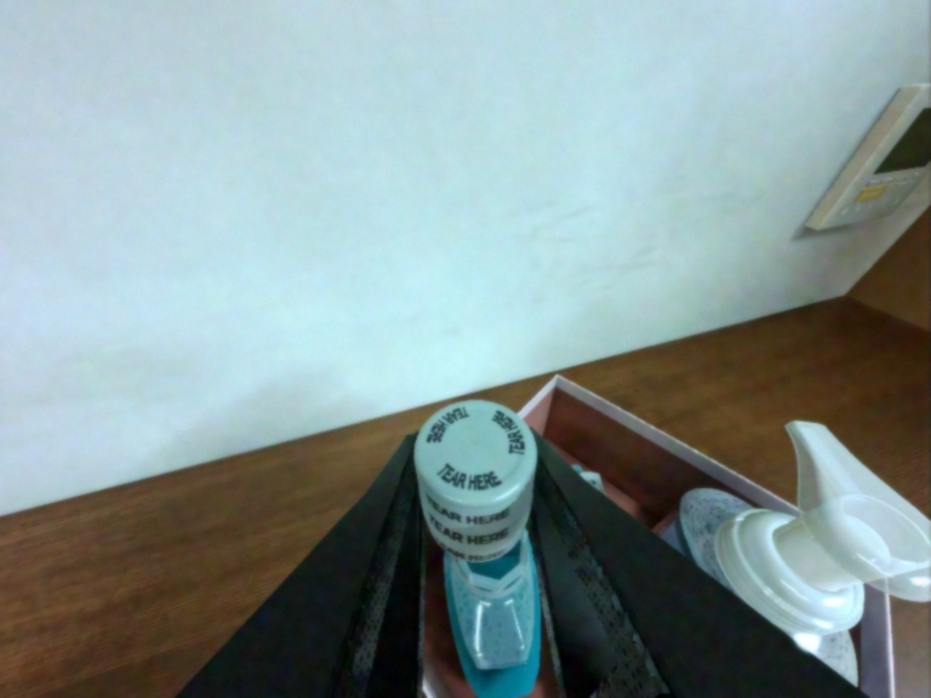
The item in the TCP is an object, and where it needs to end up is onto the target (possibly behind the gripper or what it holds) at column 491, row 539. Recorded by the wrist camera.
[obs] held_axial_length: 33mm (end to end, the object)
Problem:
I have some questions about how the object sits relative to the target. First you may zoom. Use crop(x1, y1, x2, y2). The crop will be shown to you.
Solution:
crop(330, 400, 590, 660)
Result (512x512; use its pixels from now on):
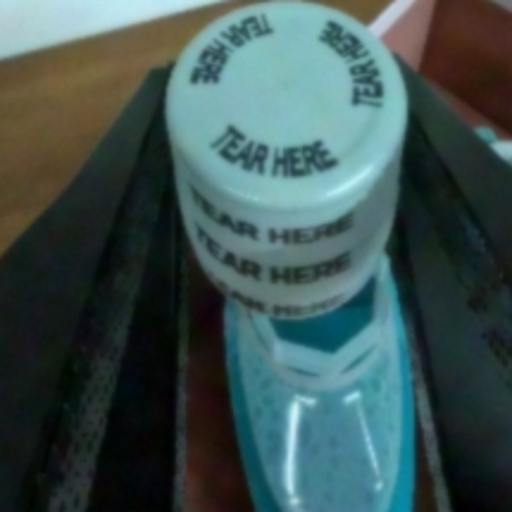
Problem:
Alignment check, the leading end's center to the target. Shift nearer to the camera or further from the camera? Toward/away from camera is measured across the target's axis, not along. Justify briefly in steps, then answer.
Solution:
Leading end at (288, 207), target at (317, 273)
Gap along the axis ≈ 20.2 mm
Pushed straight on, it lands at (289, 250)
Its miss has a component of 21.7 px further from the camera
Scale that way ≈ 6.18 px/mm
Offset = 21.7 / 6.18 = 3.5 mm
Answer: nearer
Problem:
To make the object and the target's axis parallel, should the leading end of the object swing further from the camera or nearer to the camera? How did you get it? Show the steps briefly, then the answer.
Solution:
If it were straight, the object would be seen about 20° from end-on
It's seen about 26° from end-on
Its upper end leans 26 - 20 = 6° further from the camera, so its leading end points nearer to the camera
Answer: further
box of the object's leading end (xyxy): [190, 118, 387, 321]
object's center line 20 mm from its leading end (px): (286, 138)
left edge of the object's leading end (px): (191, 201)
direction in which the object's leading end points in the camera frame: [0.03, 0.80, 0.60]
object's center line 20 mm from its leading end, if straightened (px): (286, 150)
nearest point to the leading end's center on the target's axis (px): (320, 232)
